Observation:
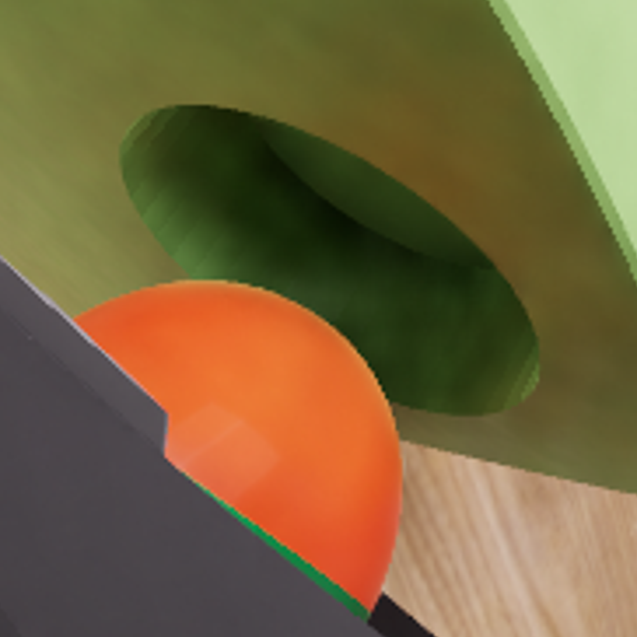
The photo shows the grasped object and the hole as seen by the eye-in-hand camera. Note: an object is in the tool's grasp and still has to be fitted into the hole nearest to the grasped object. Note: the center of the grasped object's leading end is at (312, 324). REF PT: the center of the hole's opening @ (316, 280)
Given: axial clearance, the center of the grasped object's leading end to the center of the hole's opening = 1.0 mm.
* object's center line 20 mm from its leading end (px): (230, 438)
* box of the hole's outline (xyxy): [119, 104, 539, 415]
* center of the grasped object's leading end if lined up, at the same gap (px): (312, 286)
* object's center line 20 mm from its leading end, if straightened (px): (236, 440)
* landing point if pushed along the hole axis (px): (316, 318)

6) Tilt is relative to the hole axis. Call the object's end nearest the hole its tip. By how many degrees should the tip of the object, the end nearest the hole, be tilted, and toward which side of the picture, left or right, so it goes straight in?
2° to the left

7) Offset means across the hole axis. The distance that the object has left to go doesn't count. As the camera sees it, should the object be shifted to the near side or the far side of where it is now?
the near side

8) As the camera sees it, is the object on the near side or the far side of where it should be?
the far side

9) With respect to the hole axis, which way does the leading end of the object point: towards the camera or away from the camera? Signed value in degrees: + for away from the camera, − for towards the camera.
-4

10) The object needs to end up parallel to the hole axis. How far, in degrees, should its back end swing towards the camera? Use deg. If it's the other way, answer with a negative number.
4
